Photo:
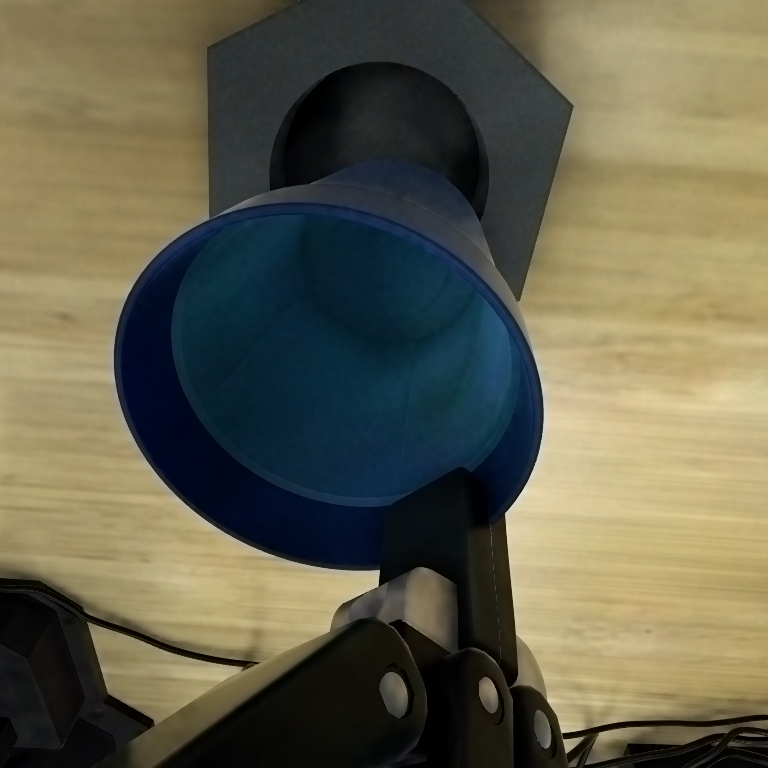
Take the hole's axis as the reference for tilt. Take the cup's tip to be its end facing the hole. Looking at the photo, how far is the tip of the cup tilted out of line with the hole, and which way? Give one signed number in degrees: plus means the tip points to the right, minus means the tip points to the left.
7.5°
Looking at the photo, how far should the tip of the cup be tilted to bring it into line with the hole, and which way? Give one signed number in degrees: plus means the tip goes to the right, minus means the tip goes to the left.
-7.5°
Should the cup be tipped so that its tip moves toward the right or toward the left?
Its tip should move toward the left.
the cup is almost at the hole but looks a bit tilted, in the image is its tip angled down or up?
its tip is angled up.
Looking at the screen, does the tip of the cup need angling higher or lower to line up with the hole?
Lower
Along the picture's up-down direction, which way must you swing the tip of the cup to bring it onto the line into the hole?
Downward
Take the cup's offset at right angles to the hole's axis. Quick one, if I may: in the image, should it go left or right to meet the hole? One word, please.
left
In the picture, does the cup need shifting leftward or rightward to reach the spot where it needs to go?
It needs shifting leftward.
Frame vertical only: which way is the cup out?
Toward the bottom
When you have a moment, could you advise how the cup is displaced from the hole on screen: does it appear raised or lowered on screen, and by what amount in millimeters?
Lowered, 18.7 mm
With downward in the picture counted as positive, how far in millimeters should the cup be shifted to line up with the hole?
-18.7 mm
